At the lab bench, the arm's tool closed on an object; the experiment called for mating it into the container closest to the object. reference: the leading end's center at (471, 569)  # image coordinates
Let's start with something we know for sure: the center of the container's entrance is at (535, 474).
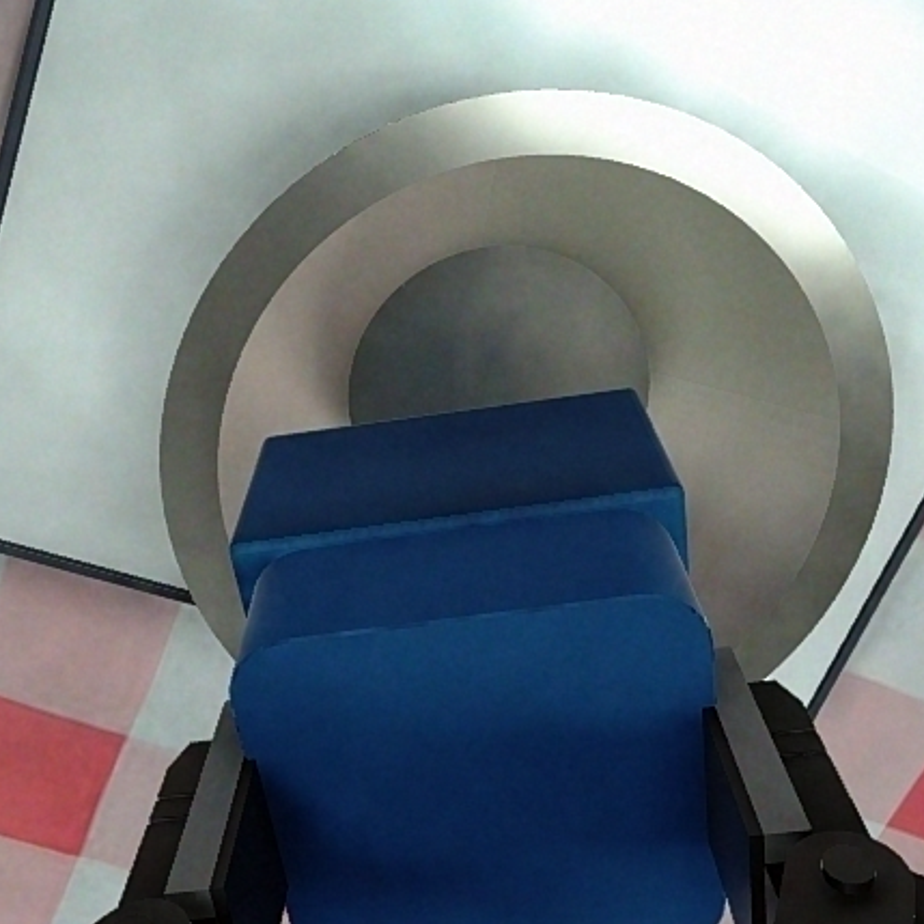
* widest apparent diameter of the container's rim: 626 px
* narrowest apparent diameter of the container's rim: 564 px
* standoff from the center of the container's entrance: 9.1 mm
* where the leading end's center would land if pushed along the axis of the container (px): (465, 546)
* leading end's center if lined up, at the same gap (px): (545, 494)
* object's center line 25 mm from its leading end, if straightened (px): (491, 645)
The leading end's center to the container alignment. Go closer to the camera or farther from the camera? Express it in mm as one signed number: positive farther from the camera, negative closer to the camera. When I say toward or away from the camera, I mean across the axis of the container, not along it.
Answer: -9.5
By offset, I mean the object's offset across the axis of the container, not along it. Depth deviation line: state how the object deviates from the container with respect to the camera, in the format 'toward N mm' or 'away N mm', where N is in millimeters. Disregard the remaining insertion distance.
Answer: away 9.5 mm
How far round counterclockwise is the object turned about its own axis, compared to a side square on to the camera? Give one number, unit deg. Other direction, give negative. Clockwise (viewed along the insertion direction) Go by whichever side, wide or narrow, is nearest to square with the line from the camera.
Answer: +4
